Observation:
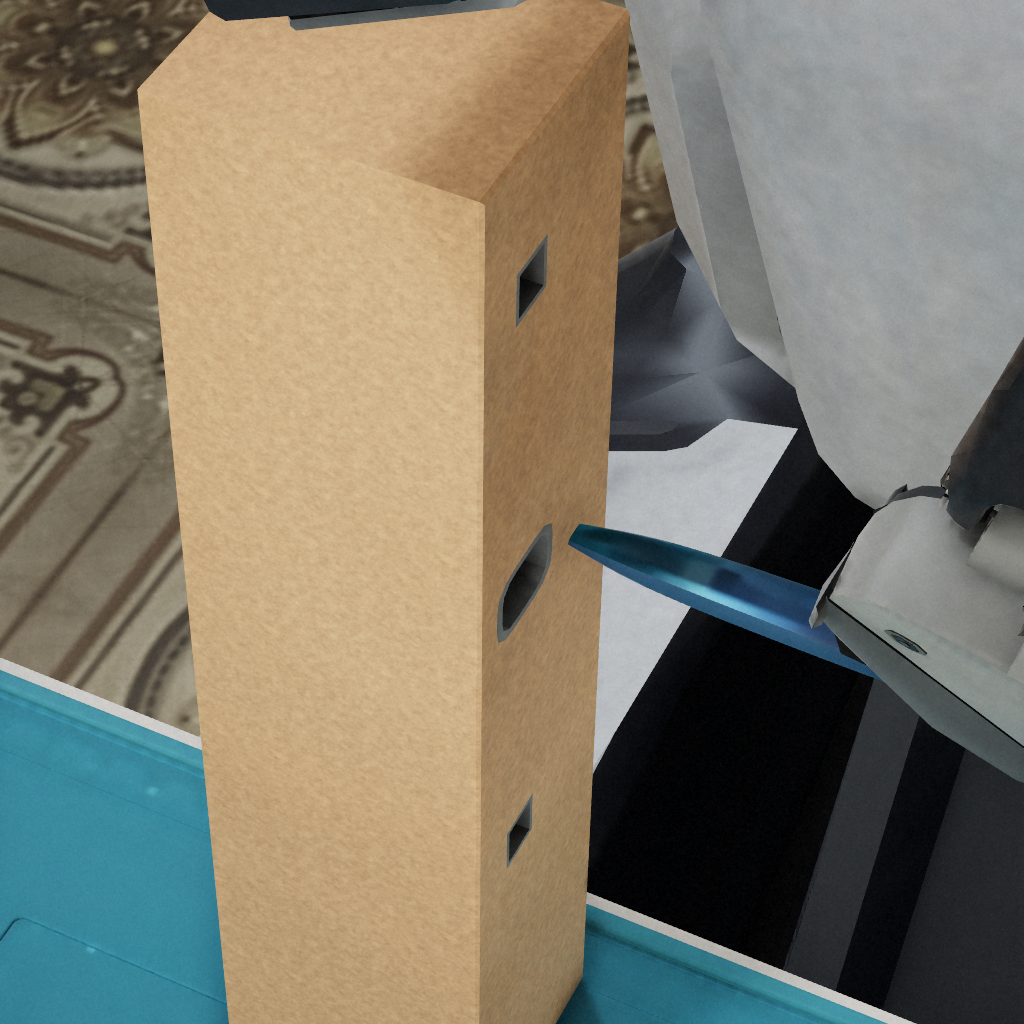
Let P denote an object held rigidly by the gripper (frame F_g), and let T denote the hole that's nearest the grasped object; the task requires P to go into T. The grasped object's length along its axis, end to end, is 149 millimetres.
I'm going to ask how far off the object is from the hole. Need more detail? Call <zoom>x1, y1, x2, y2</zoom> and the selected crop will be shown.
<zoom>490, 370, 840, 720</zoom>
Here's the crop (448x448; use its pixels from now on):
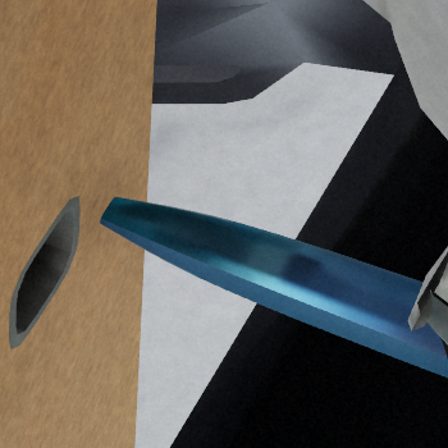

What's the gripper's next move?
Shift the object 8 mm toward the bottom of the picture. Then push it straight in.
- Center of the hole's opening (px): (44, 272)
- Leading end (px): (107, 210)
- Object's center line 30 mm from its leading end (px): (393, 314)
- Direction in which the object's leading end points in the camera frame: [-0.90, -0.33, 0.31]
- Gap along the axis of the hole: 4 mm
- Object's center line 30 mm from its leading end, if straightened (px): (394, 314)
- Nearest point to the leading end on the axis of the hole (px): (80, 285)
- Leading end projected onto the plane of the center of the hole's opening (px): (72, 197)
